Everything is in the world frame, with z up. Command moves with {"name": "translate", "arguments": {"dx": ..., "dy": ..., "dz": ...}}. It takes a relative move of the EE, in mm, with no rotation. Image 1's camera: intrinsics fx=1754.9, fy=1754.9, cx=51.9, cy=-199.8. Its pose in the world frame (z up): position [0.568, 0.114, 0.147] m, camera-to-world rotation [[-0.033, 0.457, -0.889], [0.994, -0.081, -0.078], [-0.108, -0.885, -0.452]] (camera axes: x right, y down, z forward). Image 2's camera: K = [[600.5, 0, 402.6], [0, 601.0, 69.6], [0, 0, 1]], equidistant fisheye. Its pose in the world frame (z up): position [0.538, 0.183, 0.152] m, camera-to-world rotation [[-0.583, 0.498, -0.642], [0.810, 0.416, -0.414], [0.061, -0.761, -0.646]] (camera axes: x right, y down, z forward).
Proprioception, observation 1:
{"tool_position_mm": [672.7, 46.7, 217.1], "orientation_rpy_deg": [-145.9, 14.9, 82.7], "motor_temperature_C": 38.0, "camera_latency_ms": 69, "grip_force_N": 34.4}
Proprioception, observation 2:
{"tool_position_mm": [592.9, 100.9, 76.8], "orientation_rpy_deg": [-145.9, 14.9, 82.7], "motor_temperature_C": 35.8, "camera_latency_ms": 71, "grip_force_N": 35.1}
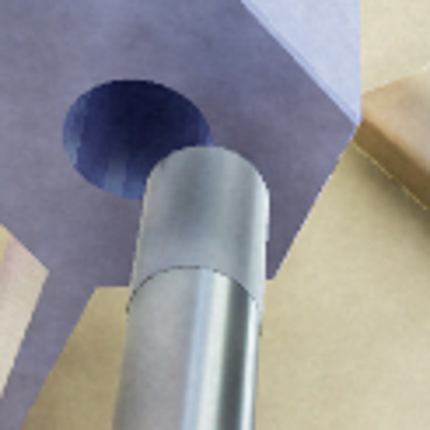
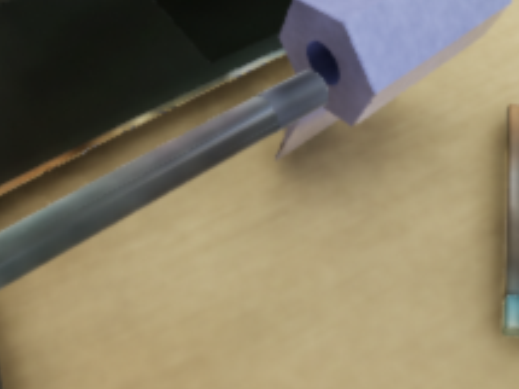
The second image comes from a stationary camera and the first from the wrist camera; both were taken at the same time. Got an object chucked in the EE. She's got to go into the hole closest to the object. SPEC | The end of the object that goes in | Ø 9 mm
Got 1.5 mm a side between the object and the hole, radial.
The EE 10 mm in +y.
{"name": "translate", "arguments": {"dx": 0.0, "dy": 10.0, "dz": 0.0}}
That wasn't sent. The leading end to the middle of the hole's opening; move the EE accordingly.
{"name": "translate", "arguments": {"dx": -7.6, "dy": -5.3, "dz": -1.0}}
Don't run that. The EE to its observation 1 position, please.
{"name": "translate", "arguments": {"dx": 79.8, "dy": -54.2, "dz": 140.3}}
